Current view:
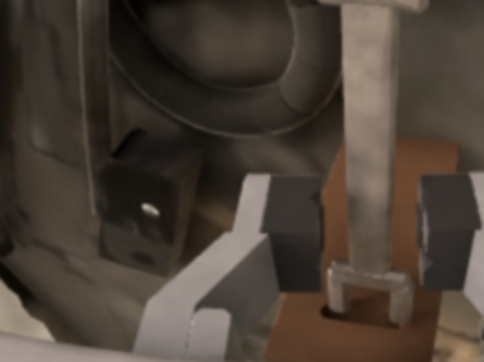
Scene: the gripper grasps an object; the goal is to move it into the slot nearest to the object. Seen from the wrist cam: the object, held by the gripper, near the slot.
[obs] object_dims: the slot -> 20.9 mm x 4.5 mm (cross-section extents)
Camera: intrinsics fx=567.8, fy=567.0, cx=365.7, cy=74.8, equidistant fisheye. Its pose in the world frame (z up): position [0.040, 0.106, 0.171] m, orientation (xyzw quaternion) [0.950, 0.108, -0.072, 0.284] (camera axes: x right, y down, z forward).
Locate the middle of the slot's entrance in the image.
(361, 316)

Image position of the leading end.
(369, 315)

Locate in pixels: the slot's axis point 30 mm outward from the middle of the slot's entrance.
(359, 238)

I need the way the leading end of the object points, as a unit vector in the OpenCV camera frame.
[0.00, 0.85, 0.53]

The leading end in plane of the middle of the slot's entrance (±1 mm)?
Yes

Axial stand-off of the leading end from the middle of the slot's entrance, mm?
0.7 mm

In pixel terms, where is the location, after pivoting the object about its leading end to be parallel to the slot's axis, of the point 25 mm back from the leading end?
(368, 251)

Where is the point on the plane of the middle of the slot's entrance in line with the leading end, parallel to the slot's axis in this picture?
(369, 316)

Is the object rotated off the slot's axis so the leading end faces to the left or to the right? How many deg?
Left, 1°

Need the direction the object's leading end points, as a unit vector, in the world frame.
[0.17, -0.98, 0.01]

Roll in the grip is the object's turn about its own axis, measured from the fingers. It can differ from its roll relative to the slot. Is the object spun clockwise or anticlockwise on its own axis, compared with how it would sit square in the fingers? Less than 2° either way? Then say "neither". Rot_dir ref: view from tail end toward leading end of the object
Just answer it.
Clockwise

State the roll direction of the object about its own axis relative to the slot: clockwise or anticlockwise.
Clockwise

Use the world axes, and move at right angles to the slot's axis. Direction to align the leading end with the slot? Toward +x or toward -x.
-x

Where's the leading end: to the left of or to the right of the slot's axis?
Right

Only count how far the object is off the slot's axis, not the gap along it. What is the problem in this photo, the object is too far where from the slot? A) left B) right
B

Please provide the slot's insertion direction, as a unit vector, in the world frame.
[0.18, -0.98, 0.00]
